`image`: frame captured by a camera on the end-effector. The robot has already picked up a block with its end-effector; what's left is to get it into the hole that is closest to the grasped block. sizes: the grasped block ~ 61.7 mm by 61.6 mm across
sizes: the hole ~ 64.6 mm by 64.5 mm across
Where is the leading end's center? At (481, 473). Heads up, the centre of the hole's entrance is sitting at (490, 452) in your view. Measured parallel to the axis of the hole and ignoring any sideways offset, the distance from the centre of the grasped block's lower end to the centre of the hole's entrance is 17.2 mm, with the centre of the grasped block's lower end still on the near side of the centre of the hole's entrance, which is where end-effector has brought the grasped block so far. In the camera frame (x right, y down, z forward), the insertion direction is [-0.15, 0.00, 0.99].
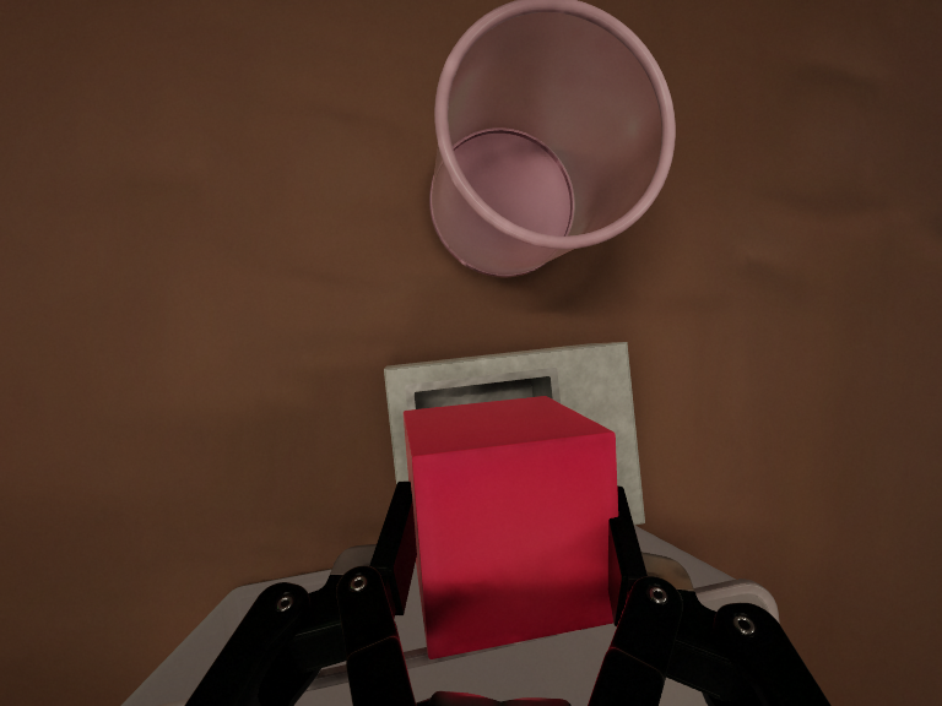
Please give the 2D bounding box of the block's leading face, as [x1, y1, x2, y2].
[402, 395, 553, 553]

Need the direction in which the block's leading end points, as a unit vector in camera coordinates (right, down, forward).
[-0.18, -0.09, 0.98]

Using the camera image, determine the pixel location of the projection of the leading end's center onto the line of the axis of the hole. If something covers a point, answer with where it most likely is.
(498, 461)

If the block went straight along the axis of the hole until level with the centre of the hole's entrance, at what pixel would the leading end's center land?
(475, 464)

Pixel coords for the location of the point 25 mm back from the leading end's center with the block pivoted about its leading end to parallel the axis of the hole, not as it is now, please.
(492, 490)

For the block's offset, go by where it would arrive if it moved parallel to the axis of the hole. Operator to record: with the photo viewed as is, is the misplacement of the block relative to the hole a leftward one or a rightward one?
Leftward

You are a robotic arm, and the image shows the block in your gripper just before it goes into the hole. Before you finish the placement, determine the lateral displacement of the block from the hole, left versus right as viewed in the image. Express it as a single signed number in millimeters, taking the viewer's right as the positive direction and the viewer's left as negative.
-7.4 mm

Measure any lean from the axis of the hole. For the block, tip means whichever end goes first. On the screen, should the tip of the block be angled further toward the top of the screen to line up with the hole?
No

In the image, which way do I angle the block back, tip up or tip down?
Tip down

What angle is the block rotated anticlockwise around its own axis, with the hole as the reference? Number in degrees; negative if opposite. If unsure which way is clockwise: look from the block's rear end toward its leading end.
-1

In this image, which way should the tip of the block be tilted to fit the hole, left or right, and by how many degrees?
Right, 2 degrees

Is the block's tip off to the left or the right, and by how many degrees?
The left, 2°

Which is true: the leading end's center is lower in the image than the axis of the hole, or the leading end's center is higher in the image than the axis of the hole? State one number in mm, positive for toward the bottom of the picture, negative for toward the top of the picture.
+5.0

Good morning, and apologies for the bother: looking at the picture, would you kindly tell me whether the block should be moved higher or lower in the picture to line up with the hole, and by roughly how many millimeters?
Higher, by 5.0 mm
